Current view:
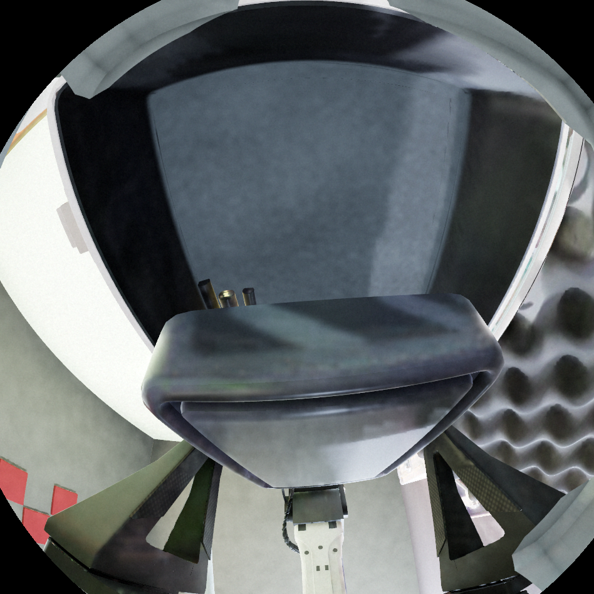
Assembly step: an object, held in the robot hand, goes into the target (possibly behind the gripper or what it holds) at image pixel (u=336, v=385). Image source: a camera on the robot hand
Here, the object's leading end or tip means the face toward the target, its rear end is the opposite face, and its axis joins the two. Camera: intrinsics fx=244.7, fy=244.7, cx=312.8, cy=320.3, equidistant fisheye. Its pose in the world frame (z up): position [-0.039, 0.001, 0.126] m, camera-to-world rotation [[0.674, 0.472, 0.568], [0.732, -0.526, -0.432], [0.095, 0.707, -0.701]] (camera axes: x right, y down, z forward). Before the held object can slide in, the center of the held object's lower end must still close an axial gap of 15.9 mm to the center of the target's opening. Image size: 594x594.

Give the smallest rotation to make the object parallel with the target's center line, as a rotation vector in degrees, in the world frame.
[0, 1, 0]
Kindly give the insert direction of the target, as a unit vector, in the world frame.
[0.00, 0.00, -1.00]
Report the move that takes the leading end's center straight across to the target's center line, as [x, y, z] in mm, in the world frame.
[-0.8, 11.4, 0.0]
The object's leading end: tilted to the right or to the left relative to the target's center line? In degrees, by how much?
0°
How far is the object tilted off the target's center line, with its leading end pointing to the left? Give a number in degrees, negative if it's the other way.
0
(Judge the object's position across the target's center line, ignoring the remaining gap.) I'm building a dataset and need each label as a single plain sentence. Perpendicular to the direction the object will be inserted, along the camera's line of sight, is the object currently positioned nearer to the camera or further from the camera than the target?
It is positioned further from the camera.
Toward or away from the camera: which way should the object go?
Toward the camera
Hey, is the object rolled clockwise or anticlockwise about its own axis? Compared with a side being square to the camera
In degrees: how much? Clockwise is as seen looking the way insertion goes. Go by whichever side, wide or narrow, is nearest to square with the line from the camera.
3° clockwise
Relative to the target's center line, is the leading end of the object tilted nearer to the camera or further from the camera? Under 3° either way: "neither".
neither
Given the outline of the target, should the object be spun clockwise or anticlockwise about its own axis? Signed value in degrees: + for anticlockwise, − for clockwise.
1
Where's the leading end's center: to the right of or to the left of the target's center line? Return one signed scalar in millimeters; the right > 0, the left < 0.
-9
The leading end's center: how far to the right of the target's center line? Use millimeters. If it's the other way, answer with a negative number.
-9
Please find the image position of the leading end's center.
(322, 425)
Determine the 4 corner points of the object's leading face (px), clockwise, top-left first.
(143, 315), (487, 291), (381, 451), (259, 463)
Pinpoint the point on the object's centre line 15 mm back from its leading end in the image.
(326, 457)
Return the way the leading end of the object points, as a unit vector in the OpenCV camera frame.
[-0.09, -0.70, 0.71]
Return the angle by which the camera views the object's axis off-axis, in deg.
70
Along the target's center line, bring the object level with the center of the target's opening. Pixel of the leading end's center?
(318, 395)
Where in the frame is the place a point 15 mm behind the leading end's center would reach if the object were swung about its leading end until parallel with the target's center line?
(326, 457)
